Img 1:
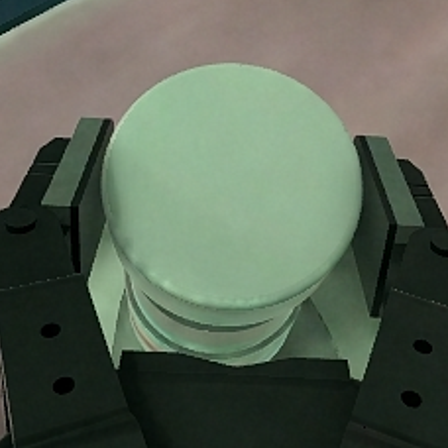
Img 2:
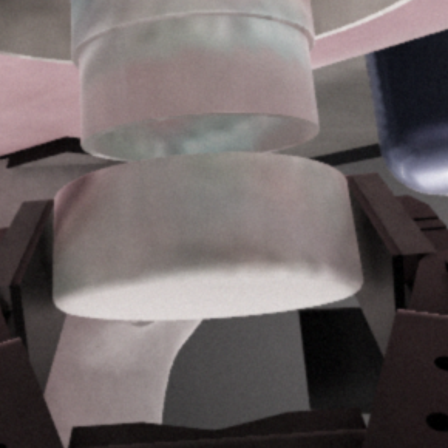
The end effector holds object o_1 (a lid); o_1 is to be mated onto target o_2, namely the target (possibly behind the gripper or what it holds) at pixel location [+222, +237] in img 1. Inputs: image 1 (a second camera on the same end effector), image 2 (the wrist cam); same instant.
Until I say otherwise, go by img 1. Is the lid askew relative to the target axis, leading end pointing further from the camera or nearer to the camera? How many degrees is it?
7° further

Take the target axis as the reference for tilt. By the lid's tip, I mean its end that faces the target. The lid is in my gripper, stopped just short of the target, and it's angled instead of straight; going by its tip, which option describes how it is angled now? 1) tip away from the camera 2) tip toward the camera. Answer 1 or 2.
1

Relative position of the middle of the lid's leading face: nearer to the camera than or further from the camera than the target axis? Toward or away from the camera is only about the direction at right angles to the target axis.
Further

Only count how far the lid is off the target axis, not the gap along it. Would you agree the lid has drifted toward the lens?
No
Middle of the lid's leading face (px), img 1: [229, 203]
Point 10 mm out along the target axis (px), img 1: [225, 219]
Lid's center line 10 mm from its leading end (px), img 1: [232, 188]
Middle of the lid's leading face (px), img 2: [199, 196]
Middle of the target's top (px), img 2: [199, 142]
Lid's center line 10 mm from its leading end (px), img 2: [203, 249]
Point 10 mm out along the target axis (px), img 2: [203, 195]
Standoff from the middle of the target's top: 10 mm
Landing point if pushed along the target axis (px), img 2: [196, 146]
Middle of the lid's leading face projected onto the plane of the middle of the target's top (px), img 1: [226, 221]
